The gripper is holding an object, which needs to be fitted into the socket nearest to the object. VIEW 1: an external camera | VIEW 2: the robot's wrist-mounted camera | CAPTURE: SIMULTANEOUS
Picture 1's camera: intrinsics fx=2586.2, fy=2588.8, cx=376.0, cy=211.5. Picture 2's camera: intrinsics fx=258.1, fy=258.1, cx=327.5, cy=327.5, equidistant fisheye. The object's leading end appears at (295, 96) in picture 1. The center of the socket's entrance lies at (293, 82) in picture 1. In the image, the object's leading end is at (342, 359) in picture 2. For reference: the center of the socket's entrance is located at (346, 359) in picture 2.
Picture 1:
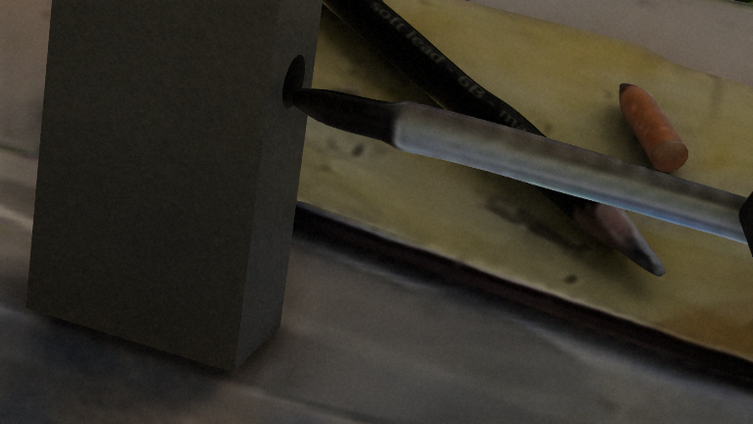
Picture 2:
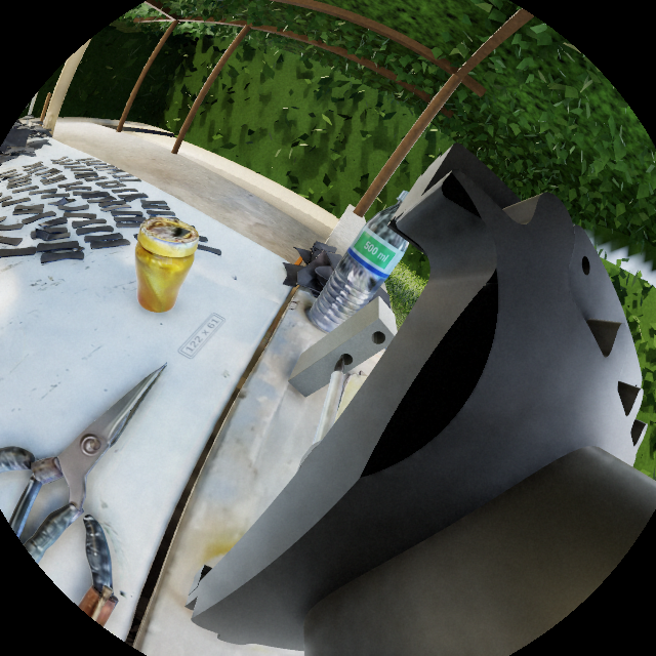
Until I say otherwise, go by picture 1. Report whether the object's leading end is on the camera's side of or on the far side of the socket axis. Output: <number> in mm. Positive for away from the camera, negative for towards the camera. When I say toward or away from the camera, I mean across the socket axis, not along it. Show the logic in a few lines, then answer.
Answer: Picture 1: leading end at (295, 96), socket at (293, 82)
Picture 2: leading end at (342, 359), socket at (346, 359)
Let g be the gap along the axis, d the offset away from picture 1's camera, and s the offset downward in picture 1
s ≈ 2.7 mm
In picture 1 it looks 1.0 mm out along the axis: 0.94 g + 0.33 d = 1.0
In picture 2 it looks 0.8 mm out along the axis: 0.57 g + 0.73 d + 0.39 s = 0.8
Solving: g = 1.6 mm, d = -1.6 mm
So: -1.6
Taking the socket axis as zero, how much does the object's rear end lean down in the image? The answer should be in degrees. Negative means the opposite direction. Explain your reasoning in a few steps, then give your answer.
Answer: Leading end at (295, 96)
50 mm back along its center line: (530, 161)
If it were straight, that would be at (531, 161)
The difference has a component of 0.4 px down in the image
At about 5.19 px/mm, that's 0.4 / 5.19 = 0.1 mm
Its rear end leans asin(0.1 / 50) = 0° that way
So: 0
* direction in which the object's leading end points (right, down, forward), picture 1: [-0.92, -0.26, 0.30]
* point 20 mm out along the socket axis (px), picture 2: (342, 374)
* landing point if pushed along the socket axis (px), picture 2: (342, 358)
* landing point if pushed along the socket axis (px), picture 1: (287, 94)
